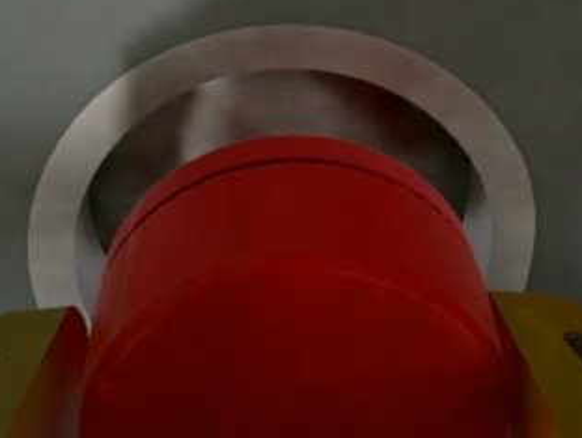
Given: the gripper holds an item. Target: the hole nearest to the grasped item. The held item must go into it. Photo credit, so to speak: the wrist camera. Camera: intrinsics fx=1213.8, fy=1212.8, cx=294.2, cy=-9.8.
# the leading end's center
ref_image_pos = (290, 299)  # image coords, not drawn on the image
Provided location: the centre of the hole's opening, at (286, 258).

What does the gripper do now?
It's lined up and straight, so slide it straight in.
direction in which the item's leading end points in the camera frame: [-0.04, -0.36, 0.93]
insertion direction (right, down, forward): [-0.04, -0.37, 0.93]
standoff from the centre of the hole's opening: 5.7 mm
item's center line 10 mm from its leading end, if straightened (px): (295, 385)
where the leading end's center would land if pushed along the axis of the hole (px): (288, 257)
